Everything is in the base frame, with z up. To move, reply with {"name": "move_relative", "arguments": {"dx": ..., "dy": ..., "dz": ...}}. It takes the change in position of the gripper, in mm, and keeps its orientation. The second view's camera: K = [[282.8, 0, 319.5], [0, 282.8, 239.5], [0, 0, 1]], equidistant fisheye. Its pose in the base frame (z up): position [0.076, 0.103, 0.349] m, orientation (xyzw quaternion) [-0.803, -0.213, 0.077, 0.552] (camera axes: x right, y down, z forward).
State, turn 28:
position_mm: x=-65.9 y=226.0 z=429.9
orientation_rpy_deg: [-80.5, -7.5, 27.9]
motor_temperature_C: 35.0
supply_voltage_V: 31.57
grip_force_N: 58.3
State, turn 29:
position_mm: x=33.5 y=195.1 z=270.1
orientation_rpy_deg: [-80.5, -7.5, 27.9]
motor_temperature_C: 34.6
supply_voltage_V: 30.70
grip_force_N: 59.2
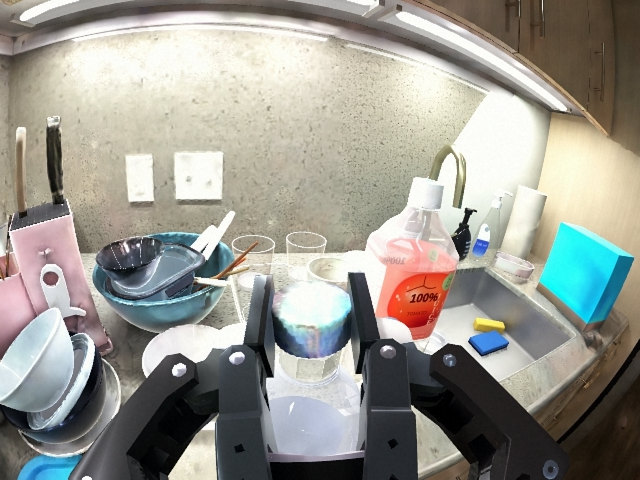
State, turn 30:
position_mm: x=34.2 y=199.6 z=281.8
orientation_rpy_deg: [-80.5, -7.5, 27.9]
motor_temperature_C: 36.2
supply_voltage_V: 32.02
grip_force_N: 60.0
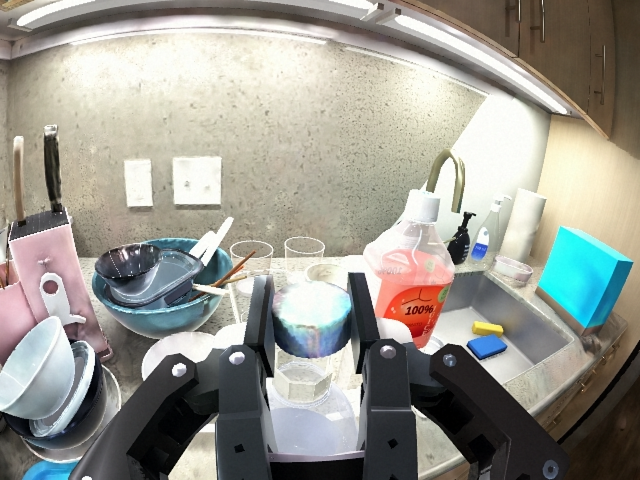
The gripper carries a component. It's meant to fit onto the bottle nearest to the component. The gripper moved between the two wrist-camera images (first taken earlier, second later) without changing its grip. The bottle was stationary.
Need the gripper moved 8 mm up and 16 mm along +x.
{"name": "move_relative", "arguments": {"dx": 16.0, "dy": 0.0, "dz": 8.0}}
